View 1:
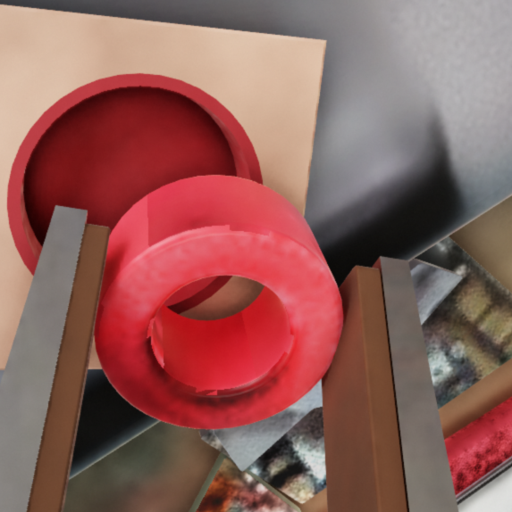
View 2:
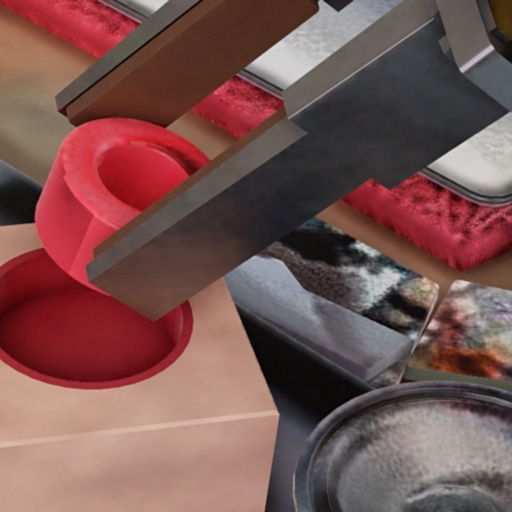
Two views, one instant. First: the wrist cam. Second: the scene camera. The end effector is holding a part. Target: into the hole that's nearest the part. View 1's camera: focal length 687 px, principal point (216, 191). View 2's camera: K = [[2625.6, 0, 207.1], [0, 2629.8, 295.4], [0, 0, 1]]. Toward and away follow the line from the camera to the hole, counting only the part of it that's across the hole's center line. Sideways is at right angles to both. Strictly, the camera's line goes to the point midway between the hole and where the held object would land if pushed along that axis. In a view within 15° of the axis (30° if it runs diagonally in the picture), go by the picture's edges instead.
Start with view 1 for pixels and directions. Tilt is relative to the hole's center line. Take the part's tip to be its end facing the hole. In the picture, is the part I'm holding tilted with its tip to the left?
No
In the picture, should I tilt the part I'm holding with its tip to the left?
Yes
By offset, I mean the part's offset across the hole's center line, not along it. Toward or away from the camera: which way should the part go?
Toward the camera
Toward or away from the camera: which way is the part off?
Away from the camera
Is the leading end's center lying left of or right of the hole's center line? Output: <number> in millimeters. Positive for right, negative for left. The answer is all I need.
4
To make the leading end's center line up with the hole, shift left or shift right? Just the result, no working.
left
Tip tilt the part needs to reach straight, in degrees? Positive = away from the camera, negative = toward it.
+8°
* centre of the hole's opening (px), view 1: (140, 202)
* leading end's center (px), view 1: (210, 271)
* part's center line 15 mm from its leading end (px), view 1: (221, 336)
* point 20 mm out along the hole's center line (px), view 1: (159, 240)
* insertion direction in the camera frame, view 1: [-0.22, -0.21, 0.95]
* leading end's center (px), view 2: (118, 240)
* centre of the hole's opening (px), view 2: (84, 314)
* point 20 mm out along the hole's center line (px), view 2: (92, 225)
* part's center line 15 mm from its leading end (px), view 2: (145, 178)
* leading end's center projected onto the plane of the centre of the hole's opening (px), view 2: (115, 273)
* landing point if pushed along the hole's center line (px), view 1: (199, 255)
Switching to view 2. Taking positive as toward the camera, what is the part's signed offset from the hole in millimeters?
-12 mm
